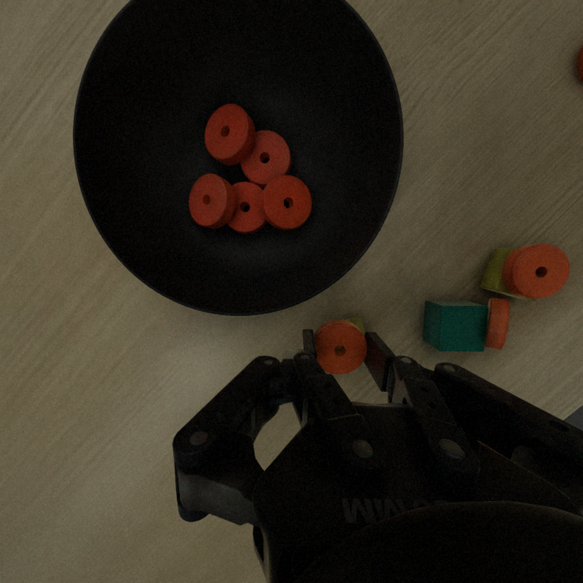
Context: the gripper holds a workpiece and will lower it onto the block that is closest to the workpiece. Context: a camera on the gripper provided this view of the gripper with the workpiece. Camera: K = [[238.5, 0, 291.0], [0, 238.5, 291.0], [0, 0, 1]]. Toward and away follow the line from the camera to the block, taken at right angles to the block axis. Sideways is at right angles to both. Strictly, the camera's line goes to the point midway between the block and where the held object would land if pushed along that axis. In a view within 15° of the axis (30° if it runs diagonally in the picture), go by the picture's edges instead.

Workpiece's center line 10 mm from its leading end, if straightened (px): [339, 348]
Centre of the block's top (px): [347, 342]
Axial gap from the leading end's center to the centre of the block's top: 19.5 mm
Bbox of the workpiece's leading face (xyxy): [311, 318, 363, 367]
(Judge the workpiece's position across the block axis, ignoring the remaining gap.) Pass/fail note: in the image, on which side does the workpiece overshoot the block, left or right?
Left
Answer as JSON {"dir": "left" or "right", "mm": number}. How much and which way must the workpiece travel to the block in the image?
{"dir": "right", "mm": 7.2}
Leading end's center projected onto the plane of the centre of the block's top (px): [333, 335]
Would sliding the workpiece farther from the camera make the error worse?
No
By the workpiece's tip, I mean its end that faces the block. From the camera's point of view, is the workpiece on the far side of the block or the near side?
The near side
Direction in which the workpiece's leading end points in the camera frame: [0.00, -0.23, 0.97]
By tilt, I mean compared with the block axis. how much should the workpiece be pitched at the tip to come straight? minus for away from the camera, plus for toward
-7°
